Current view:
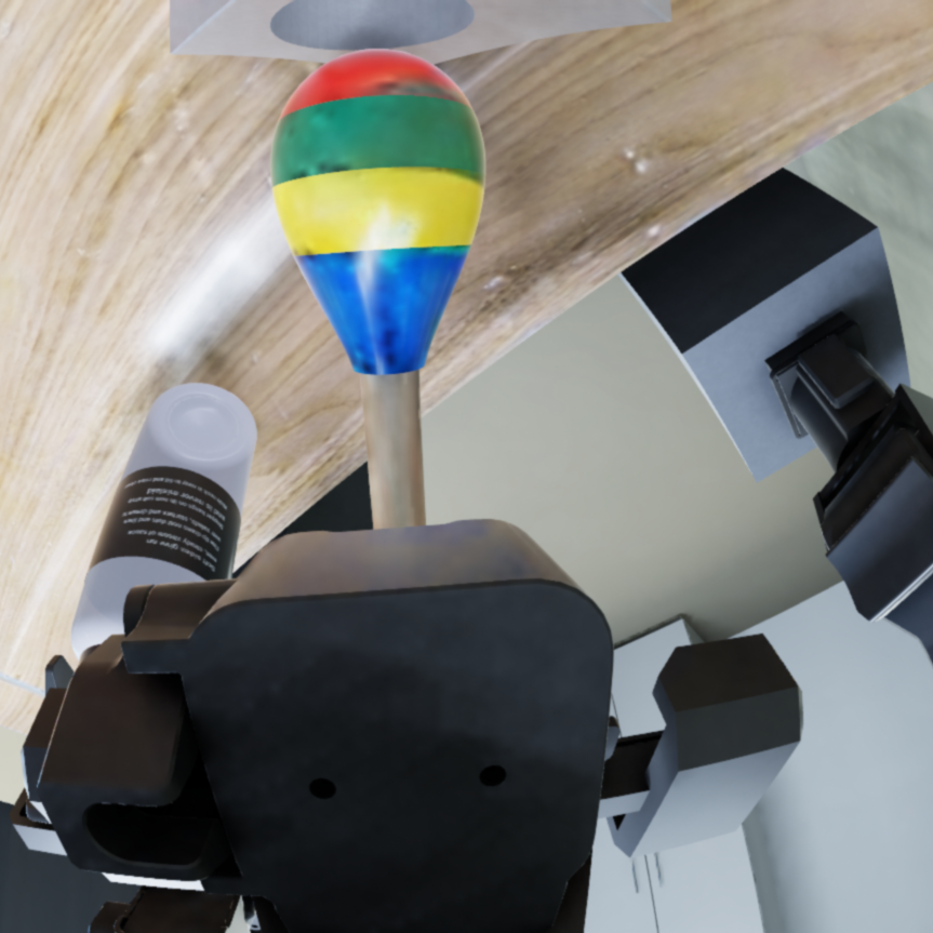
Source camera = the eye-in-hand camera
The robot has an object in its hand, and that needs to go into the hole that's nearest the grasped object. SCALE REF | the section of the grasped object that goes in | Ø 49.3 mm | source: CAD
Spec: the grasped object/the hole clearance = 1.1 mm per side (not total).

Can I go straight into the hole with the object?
Yes. It's lined up and straight, so slide it straight in.
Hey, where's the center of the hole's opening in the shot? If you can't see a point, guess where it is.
[372, 20]
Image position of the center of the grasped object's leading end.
[372, 53]
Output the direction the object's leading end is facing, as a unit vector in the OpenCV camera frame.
[-0.04, -0.85, -0.53]
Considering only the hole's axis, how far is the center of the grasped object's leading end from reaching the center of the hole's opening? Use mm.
10.1 mm
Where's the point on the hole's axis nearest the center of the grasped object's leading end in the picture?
[373, 53]
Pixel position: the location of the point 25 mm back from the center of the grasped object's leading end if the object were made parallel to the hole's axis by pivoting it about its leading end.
[376, 138]
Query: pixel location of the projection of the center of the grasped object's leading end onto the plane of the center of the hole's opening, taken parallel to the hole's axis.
[371, 20]
